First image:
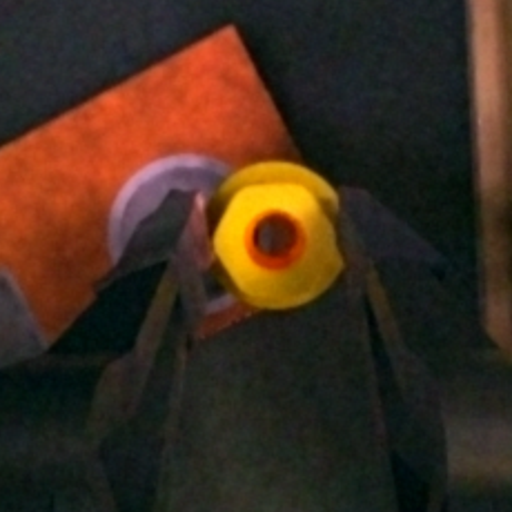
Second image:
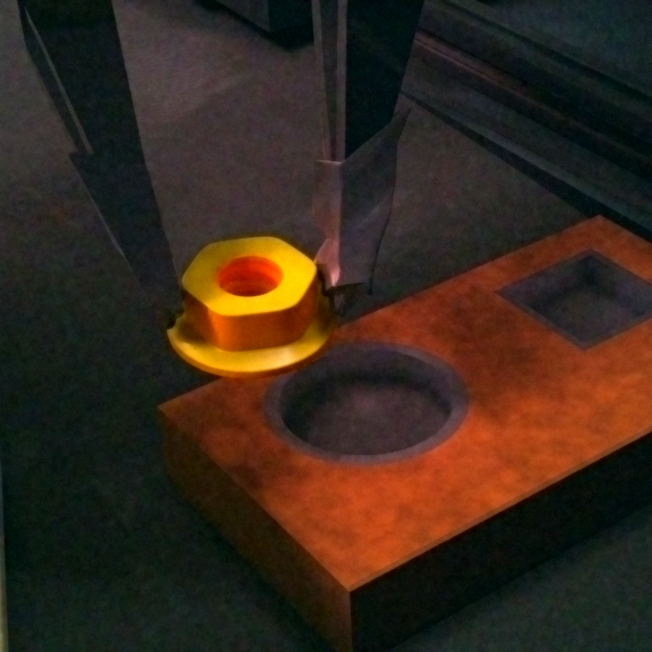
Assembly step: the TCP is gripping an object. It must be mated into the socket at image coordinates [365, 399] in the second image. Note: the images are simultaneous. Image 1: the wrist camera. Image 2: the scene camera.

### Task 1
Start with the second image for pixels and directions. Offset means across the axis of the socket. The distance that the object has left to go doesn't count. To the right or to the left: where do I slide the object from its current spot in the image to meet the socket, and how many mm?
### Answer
To the right, 22.9 mm
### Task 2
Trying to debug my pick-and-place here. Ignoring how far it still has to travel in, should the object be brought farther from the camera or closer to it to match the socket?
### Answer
Farther
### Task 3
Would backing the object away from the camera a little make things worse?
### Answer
No
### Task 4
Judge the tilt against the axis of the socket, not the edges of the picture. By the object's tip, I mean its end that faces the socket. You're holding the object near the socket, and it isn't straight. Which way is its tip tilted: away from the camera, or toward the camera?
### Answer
away
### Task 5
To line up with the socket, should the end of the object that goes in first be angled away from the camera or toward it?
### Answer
toward
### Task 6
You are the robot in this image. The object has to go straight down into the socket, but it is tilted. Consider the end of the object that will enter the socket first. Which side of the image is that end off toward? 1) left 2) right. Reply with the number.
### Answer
1
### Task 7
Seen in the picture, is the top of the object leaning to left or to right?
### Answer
right
